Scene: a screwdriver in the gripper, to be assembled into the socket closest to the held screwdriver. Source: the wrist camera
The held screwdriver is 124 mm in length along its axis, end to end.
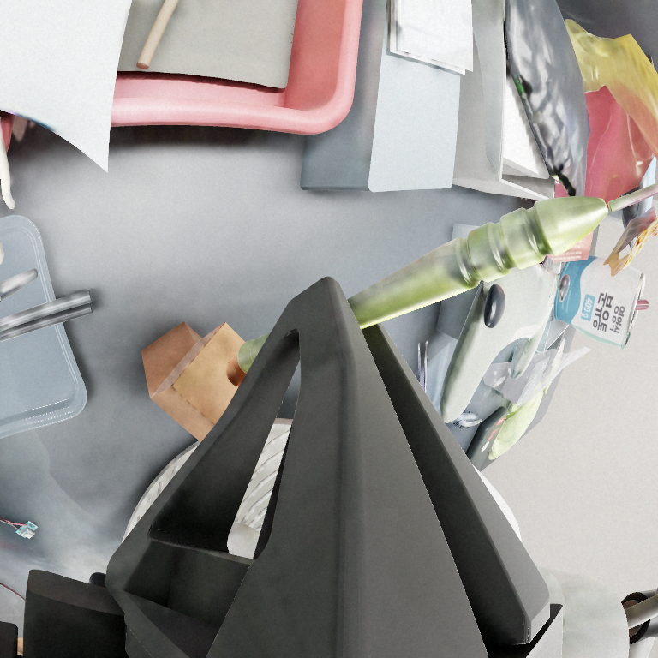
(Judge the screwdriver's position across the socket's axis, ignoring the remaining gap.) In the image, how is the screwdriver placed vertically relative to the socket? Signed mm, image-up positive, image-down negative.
+2.3 mm
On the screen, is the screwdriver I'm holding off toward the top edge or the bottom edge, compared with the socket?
top
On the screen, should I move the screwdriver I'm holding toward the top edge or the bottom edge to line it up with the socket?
bottom
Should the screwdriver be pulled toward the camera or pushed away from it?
pushed
